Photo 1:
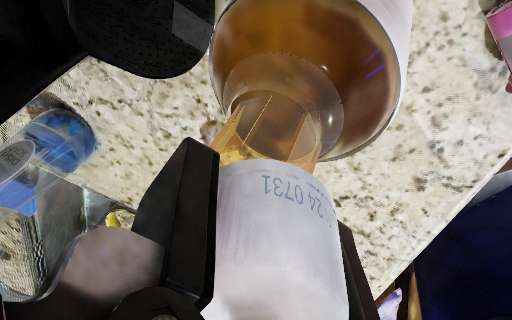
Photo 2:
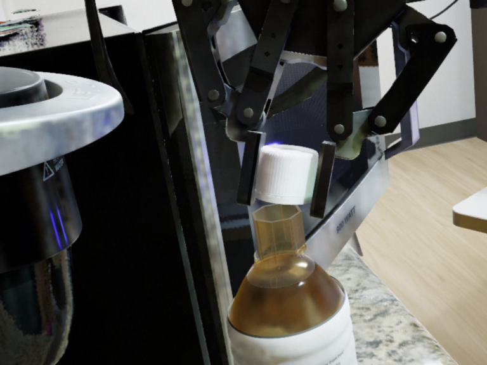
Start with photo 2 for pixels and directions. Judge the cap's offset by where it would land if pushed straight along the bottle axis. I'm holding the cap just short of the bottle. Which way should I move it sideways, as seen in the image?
Left.
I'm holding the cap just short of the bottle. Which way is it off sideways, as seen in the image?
Right.
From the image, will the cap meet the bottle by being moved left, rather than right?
Yes
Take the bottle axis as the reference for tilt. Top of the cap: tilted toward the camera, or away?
Away
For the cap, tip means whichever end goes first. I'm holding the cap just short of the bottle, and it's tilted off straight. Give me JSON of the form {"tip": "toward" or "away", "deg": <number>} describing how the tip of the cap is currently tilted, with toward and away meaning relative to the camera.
{"tip": "toward", "deg": 7}
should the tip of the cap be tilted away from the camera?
yes
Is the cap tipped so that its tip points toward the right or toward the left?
Its tip points toward the left.
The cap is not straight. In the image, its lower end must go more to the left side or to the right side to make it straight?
right
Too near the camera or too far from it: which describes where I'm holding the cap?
Too far from it.
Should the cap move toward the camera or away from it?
toward
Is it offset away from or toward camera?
Away
